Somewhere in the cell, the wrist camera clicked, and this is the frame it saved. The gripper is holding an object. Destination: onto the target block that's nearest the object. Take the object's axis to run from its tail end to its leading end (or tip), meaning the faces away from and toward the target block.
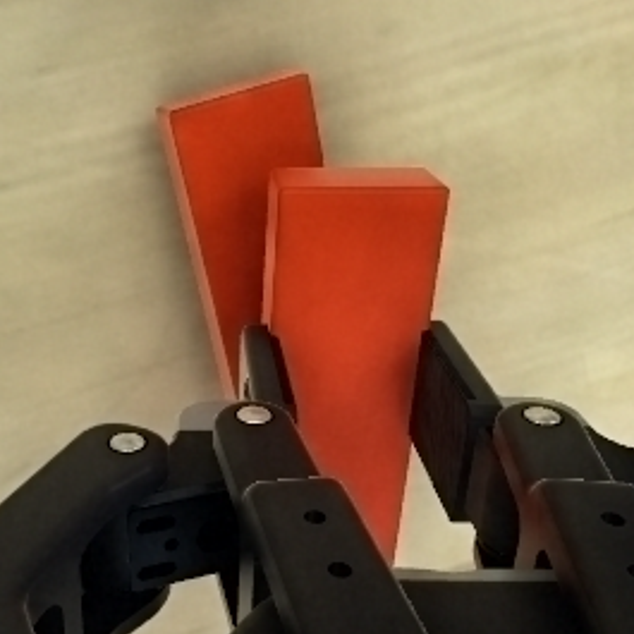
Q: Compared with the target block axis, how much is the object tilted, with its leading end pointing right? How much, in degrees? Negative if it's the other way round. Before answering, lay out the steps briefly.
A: Leading end at [328, 376]
10 mm back along its center line: [337, 400]
If it were straight, that would be at [348, 395]
The difference has a component of 9.7 px left
At about 4.77 px/mm, that's 9.7 / 4.77 = 2.0 mm
Its tail end leans asin(2.0 / 10) = 12° that way, so its leading end points right
Answer: 12

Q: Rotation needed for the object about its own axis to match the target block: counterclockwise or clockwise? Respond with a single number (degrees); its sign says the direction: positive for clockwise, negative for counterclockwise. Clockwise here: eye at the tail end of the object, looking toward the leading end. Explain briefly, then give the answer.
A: Across its leading end, its midline runs from [258, 376] to [399, 376]
Matched to the target block, that would run from [259, 391] to [399, 361]
So it's rolled about 13° clockwise
Answer: -13

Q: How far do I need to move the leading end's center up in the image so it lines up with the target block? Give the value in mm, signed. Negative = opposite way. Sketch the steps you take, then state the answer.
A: Leading end at [328, 376], target block at [282, 299]
Gap along the axis ≈ 12.2 mm
Pushed straight on, it lands at [307, 356]
Its miss has a component of 59.2 px down in the image
Scale that way ≈ 4.36 px/mm
Offset = 59.2 / 4.36 = 13.6 mm
Answer: 13.6

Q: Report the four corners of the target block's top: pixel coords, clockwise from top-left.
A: [166, 110], [311, 69], [377, 453], [257, 494]

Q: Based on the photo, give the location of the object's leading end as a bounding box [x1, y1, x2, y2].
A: [248, 165, 427, 545]

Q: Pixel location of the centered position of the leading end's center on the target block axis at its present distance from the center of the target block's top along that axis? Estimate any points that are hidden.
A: [303, 316]

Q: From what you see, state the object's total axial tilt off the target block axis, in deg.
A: 13
